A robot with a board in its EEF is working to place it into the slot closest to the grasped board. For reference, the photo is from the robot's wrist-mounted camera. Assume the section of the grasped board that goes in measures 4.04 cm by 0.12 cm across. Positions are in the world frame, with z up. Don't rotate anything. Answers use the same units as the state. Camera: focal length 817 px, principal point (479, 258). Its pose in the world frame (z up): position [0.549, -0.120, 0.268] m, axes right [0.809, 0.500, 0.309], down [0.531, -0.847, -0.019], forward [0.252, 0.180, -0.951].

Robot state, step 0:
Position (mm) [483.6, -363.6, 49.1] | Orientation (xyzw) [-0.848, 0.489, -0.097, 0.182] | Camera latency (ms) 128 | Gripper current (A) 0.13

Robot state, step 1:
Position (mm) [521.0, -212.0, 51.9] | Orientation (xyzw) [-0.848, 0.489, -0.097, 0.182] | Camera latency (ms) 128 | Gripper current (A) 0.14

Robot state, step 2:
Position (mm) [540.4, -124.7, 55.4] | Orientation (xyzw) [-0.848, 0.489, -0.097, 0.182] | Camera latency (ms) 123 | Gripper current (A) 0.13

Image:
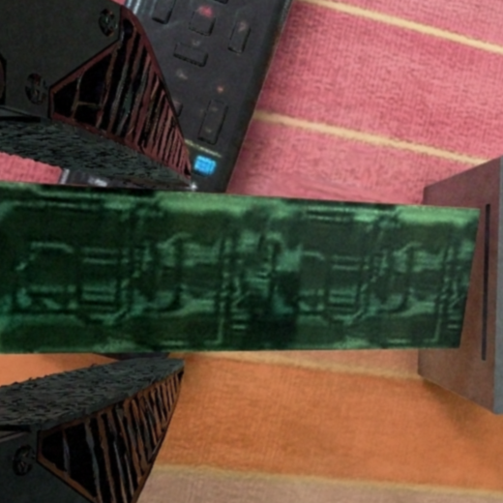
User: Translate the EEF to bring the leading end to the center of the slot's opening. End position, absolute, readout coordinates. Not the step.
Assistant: [544.7, -122.7, 55.3]
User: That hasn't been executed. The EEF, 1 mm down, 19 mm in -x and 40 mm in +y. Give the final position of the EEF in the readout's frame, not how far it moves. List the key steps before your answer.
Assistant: Now at [540.4, -124.7, 55.4]
Move by [-19.0, 40.0, -1.0]
x: 540.4 - 19.0 = 521.4
y: -124.7 + 40.0 = -84.7
z: 55.4 - 1.0 = 54.4
Answer: [521.4, -84.7, 54.4]
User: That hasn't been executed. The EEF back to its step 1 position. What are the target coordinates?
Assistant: [521.0, -212.0, 51.9]
